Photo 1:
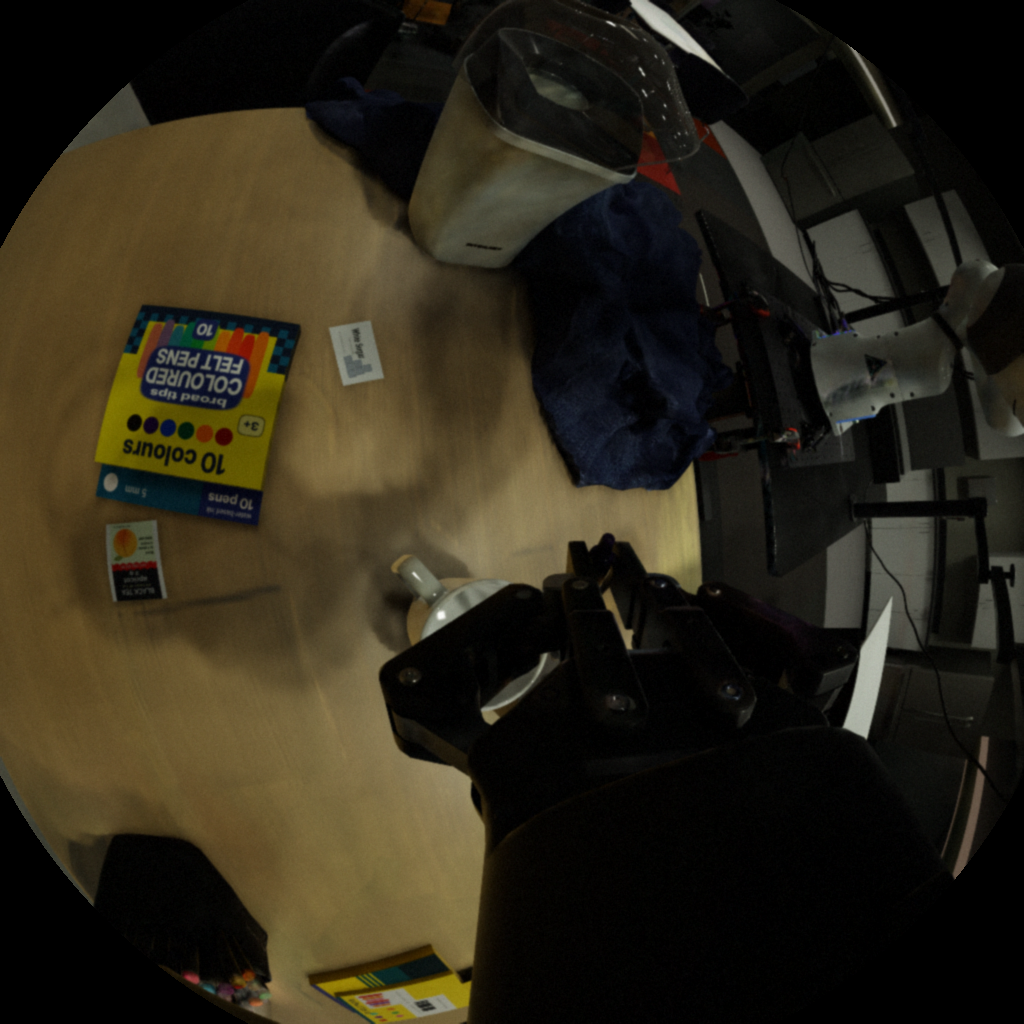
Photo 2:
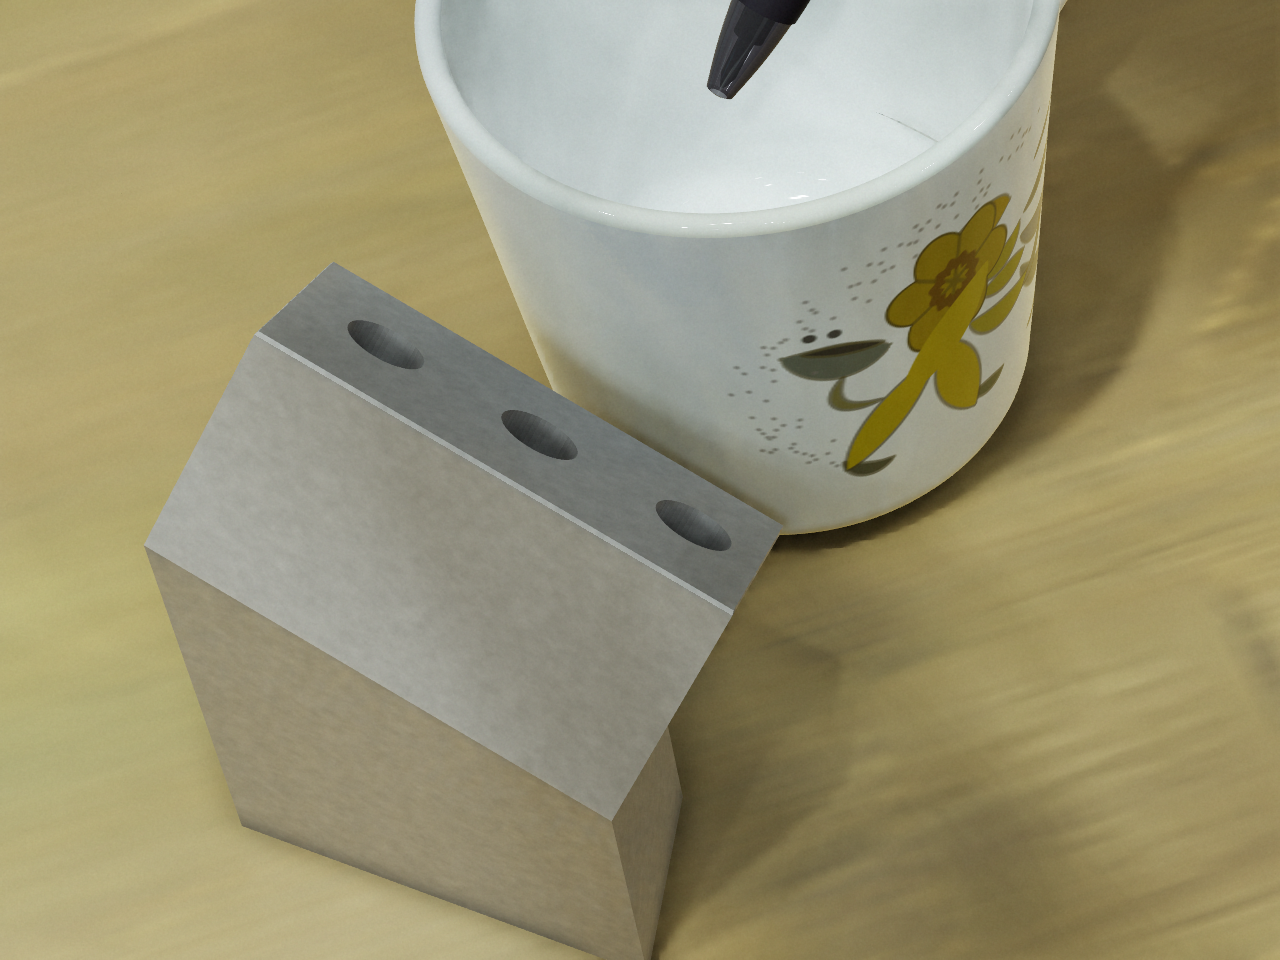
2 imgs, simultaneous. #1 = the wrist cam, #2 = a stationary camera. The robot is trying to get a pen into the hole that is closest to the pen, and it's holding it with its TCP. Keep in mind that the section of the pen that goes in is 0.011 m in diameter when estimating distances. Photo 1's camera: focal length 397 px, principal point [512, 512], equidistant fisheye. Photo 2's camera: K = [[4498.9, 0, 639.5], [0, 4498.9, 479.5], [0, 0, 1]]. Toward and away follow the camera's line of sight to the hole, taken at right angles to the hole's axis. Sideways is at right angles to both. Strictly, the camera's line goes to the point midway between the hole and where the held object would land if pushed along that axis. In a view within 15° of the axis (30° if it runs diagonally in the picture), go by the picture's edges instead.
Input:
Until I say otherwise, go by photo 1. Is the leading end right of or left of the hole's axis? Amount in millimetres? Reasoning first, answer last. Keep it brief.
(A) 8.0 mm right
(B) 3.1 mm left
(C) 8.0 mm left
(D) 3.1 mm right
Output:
Leading end at [554, 658], hole at [548, 680]
Gap along the axis ≈ 55.5 mm
Pushed straight in, it lands at [544, 680]
Its miss has a component of 3.8 px left
Scale that way ≈ 1.24 px/mm
Offset = 3.8 / 1.24 = 3.1 mm
Answer: B
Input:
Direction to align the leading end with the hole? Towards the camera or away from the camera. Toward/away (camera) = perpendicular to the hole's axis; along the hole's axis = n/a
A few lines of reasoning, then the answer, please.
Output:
Photo 1: leading end at [554, 658], hole at [548, 680]
Photo 2: leading end at [718, 93], hole at [539, 434]
Let g be the gap along the axis, d the offset away from photo 1's camera, and s the offset to the right in photo 1
s ≈ -3.0 mm
In photo 1 it looks 15.1 mm out along the axis: 0.31 g + 0.95 d + 0.01 s = 15.1
In photo 2 it looks 52.8 mm out along the axis: 0.93 g - 0.07 d - 0.36 s = 52.8
Solving: g = 55.4 mm, d = -2.2 mm
Answer: away
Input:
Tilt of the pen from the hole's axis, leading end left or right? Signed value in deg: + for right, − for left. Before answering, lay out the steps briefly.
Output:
Leading end at [554, 658]
50 mm back along its center line: [567, 631]
If it were straight, that would be at [566, 629]
The difference has a component of 1.3 px right
At about 1.75 px/mm, that's 1.3 / 1.75 = 0.7 mm
Its tail end leans asin(0.7 / 50) = 1° that way, so its leading end points left
Answer: -1
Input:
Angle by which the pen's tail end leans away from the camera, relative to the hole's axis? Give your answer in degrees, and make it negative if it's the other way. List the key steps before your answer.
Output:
If it were straight, the pen would be seen about 21° from end-on
It's seen about 20° from end-on
Its tail end leans 21 - 20 = 1° towards the camera, so its leading end points away from the camera
Answer: -1
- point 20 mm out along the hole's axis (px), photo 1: [552, 673]
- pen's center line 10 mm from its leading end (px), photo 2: [751, 31]
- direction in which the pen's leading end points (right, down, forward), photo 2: [-0.44, 0.82, 0.38]
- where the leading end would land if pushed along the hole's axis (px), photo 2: [535, 422]
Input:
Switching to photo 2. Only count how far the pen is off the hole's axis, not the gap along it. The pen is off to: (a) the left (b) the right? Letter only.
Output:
a
